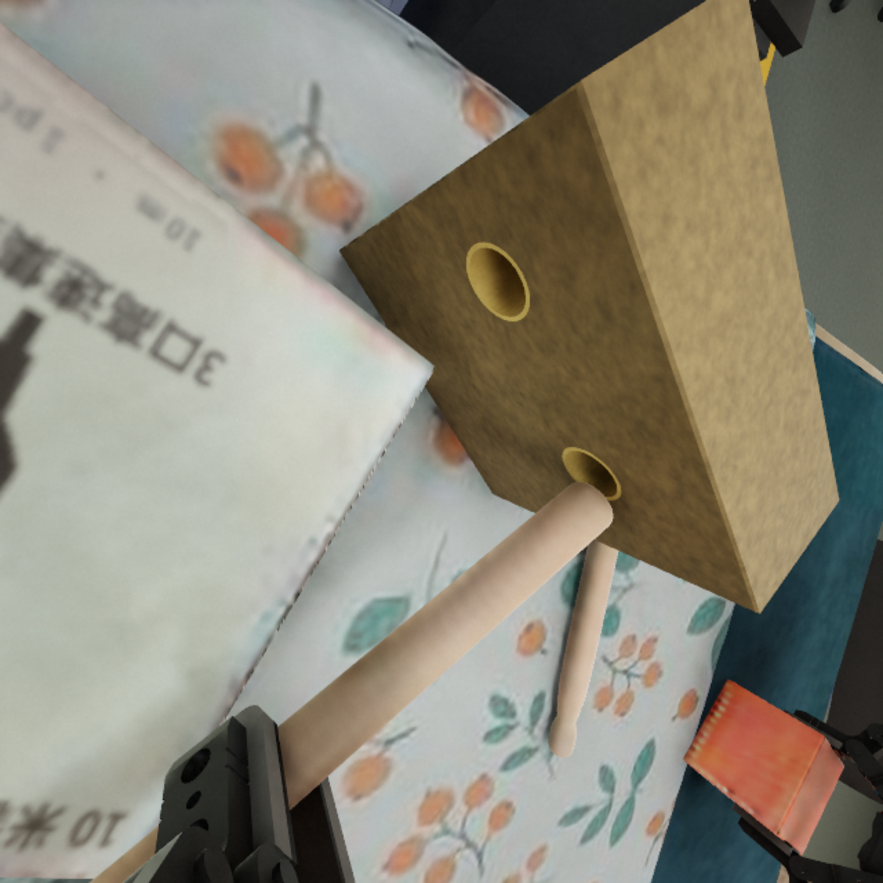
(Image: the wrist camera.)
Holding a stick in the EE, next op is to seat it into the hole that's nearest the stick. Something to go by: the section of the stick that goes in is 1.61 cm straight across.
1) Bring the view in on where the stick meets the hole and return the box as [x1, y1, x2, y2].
[450, 360, 710, 620]
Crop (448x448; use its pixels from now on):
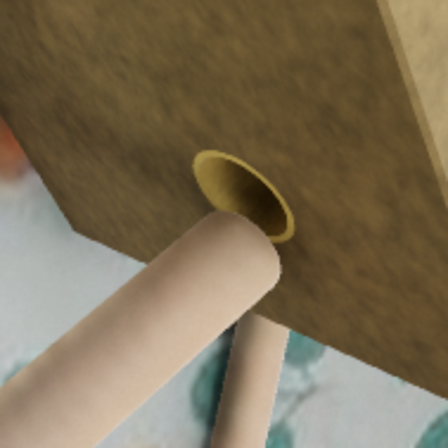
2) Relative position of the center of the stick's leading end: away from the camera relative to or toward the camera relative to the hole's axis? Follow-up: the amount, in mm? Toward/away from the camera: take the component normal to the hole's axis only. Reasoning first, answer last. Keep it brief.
Leading end at [255, 236], hole at [241, 196]
Gap along the axis ≈ 2.1 mm
Pushed straight in, it lands at [262, 228]
Its miss has a component of 10.2 px away from the camera
Scale that way ≈ 2.59 px/mm
Offset = 10.2 / 2.59 = 3.9 mm
=> Away, 3.9 mm
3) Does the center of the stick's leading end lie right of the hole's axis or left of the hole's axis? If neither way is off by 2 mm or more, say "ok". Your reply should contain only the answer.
Right
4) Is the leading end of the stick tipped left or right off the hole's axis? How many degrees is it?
Right, 6°
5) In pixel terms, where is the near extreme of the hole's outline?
[258, 177]
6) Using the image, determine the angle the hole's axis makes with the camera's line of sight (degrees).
63°
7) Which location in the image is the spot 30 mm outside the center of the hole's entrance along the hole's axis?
[126, 316]
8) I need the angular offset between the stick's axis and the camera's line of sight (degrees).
64°
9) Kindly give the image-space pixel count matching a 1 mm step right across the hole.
6.0
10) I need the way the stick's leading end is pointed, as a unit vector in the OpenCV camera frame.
[0.78, -0.56, 0.27]
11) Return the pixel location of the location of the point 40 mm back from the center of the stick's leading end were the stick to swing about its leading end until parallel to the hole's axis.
[101, 402]
